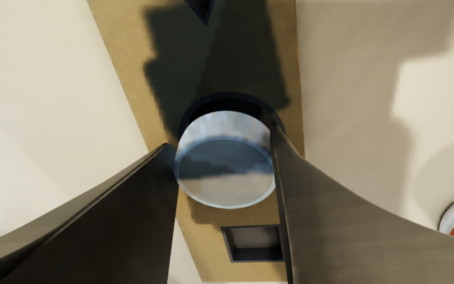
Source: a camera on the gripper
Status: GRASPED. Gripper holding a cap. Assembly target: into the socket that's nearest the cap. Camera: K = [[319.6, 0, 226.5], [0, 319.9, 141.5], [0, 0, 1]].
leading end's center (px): (228, 150)
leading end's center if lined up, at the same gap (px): (229, 155)

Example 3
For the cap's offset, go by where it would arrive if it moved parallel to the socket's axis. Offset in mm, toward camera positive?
2.6 mm

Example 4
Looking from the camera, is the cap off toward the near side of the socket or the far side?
Near side
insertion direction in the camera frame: [0.10, -0.58, 0.80]
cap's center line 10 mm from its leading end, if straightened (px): (225, 166)
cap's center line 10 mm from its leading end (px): (226, 167)
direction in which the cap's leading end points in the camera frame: [0.07, -0.64, 0.76]
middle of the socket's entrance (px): (231, 140)
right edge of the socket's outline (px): (278, 148)

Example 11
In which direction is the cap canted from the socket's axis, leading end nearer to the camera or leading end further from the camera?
nearer
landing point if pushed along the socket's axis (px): (230, 135)
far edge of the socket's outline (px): (225, 175)
